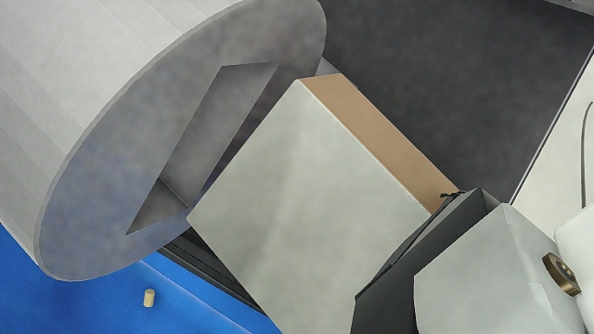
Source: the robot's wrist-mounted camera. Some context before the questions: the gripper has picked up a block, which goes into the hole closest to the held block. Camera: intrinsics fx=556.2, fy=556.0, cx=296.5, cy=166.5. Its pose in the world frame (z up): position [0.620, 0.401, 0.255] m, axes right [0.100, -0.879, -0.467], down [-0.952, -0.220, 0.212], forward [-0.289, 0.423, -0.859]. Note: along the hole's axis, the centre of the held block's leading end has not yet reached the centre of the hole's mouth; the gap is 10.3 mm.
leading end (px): (261, 146)
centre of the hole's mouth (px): (202, 148)
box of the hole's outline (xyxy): [124, 60, 282, 236]
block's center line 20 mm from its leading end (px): (304, 194)
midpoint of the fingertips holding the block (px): (386, 276)
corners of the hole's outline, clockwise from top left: (221, 66), (282, 60), (189, 208), (124, 236)
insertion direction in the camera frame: [-0.72, -0.66, 0.23]
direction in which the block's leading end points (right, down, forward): [-0.66, -0.73, 0.20]
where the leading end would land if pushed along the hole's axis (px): (238, 124)

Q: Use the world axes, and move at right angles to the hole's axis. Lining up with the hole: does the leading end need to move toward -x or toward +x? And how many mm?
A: 6 mm -x

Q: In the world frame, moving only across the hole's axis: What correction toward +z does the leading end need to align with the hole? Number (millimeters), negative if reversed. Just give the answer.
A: 13

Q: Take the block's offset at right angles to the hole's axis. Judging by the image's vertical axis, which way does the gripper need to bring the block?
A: Down

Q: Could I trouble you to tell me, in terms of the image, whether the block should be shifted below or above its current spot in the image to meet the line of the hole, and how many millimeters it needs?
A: Below, 13 mm

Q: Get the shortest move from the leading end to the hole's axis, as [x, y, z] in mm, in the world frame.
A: [-6.0, 3.4, 13.2]

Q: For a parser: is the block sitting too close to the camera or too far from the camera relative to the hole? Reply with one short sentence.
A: It is too far from the camera.

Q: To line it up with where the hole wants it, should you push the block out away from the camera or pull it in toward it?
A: Pull in

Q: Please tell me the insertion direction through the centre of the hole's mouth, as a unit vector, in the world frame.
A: [0.49, 0.87, 0.00]

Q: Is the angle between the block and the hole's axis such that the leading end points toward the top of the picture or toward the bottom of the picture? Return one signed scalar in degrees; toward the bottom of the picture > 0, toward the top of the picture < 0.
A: -5

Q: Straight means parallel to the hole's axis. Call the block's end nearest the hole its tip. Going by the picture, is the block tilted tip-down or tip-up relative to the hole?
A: tip-up

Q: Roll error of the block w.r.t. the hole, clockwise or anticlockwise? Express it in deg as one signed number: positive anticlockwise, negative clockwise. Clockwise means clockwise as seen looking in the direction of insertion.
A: 0

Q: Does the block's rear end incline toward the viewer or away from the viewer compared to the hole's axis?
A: away

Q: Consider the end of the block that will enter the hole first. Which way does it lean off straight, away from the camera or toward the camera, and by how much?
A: Toward the camera, 2°

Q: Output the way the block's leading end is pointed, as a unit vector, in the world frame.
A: [0.57, 0.82, -0.02]

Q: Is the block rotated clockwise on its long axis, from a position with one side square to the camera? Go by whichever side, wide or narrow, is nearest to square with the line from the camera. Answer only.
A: no
